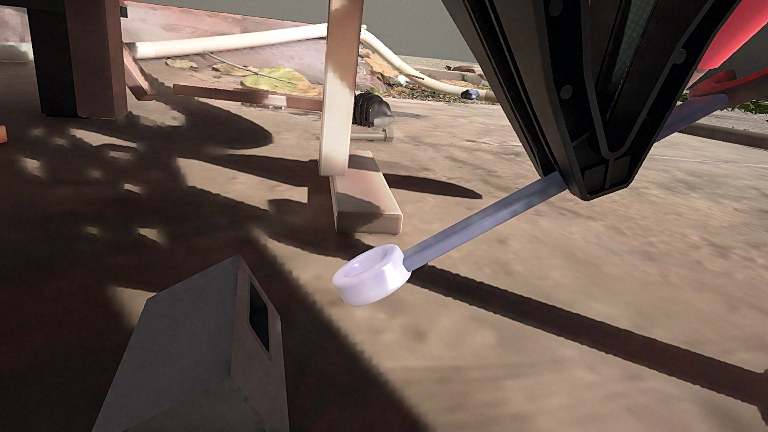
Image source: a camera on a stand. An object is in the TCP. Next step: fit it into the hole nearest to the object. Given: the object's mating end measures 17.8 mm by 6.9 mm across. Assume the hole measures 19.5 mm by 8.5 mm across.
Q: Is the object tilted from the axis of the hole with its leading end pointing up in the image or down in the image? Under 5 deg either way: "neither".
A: neither
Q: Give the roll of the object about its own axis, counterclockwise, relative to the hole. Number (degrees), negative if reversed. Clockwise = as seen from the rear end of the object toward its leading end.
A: -13
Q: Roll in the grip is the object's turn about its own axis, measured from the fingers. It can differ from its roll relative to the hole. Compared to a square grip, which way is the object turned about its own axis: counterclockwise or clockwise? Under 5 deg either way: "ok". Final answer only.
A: clockwise
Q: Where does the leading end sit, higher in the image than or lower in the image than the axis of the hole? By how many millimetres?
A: lower, 3.6 mm
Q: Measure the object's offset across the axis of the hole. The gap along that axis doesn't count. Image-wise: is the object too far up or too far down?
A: Too far down
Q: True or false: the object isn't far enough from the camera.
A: False
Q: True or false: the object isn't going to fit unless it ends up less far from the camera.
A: True
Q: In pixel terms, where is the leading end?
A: x=337, y=292
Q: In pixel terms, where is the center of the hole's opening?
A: x=259, y=314
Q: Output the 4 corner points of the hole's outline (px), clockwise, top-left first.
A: x=250, y=279, x=267, y=306, x=269, y=354, x=249, y=324
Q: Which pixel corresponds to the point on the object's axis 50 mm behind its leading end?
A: x=523, y=194
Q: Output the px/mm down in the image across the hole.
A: 4.5
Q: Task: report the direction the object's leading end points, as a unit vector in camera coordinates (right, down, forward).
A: [-0.88, 0.46, -0.07]
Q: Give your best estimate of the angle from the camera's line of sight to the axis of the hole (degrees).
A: 76 deg
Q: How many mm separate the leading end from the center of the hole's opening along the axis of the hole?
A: 17.6 mm
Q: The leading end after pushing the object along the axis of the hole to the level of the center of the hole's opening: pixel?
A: x=268, y=327
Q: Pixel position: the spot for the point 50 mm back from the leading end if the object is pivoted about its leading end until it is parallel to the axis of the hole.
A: x=525, y=196
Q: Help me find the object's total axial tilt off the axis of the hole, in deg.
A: 1 deg
